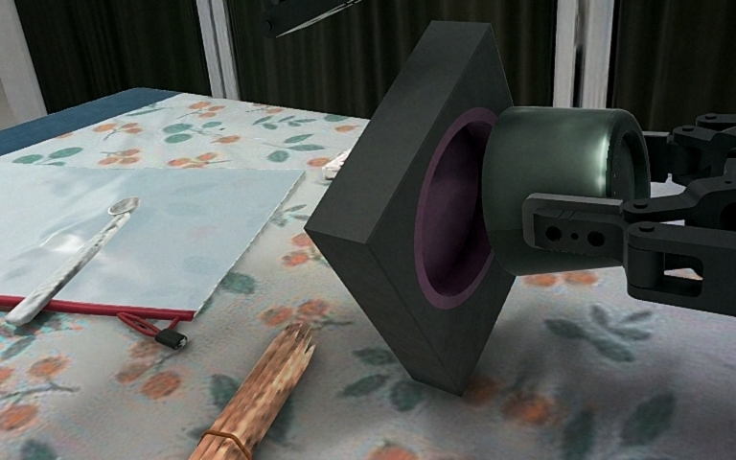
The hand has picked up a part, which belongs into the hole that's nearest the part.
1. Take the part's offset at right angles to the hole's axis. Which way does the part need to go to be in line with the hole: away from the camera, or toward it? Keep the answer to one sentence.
It needs to go toward the camera.

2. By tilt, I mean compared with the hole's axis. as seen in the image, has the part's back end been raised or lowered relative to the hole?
it's been raised.

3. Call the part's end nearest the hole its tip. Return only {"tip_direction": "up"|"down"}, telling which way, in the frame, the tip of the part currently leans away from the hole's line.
{"tip_direction": "down"}

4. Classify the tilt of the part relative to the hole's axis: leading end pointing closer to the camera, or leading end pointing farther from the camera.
Farther

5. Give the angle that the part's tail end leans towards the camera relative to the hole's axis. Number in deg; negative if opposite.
3
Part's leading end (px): (520, 191)
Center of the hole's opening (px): (467, 210)
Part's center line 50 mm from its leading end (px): (631, 187)
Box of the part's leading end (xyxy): [481, 106, 551, 275]
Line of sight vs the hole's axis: 65°
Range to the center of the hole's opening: 31.7 cm
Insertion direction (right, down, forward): [-0.82, -0.20, 0.54]
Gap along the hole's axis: 13.6 mm
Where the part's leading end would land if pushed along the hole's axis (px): (492, 186)
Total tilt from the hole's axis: 12°
